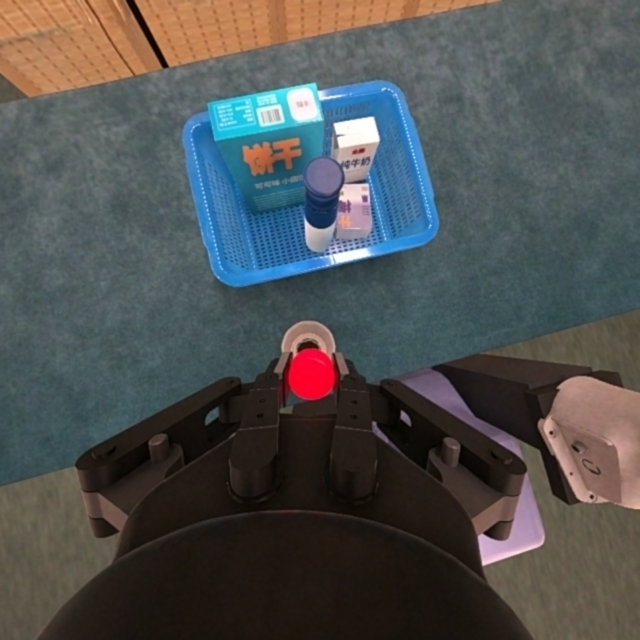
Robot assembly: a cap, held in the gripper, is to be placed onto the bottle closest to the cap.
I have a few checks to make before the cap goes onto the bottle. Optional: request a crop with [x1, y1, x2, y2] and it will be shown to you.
[260, 300, 360, 400]
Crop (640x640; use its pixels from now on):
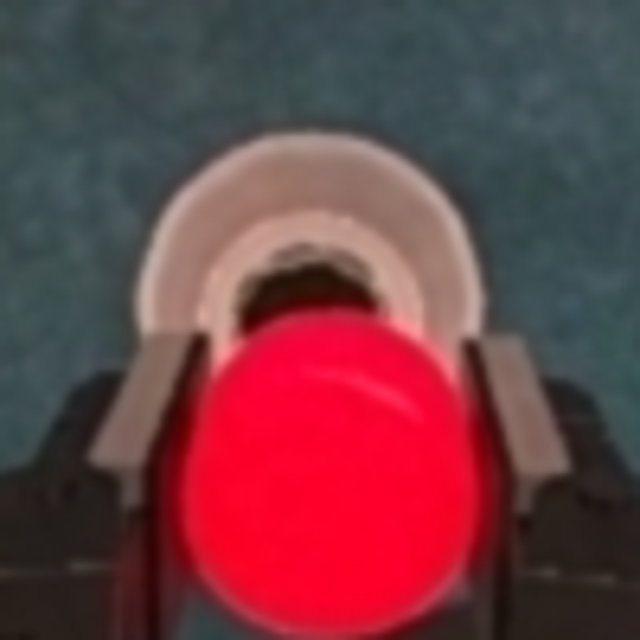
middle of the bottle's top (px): (311, 337)
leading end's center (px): (332, 433)
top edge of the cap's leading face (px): (332, 308)
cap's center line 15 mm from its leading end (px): (330, 503)
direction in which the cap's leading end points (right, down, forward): [-0.03, -0.25, 0.97]
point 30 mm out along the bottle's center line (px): (308, 362)
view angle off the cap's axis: 27°

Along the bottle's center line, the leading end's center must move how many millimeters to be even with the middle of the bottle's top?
Can't tell exactly when looking along the axis: roughly 23 to 43 mm. A side view would help.
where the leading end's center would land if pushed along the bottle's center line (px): (330, 395)

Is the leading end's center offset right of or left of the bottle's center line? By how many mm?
right, 2.6 mm

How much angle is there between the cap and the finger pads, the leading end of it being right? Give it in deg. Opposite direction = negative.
-1

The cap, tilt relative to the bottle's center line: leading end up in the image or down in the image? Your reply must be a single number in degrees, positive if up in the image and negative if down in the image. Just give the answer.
18

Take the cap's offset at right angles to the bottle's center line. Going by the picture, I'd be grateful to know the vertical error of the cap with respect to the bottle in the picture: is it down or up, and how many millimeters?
Down, 7.6 mm

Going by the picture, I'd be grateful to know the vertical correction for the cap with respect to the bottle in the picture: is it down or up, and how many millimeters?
Up, 7.6 mm
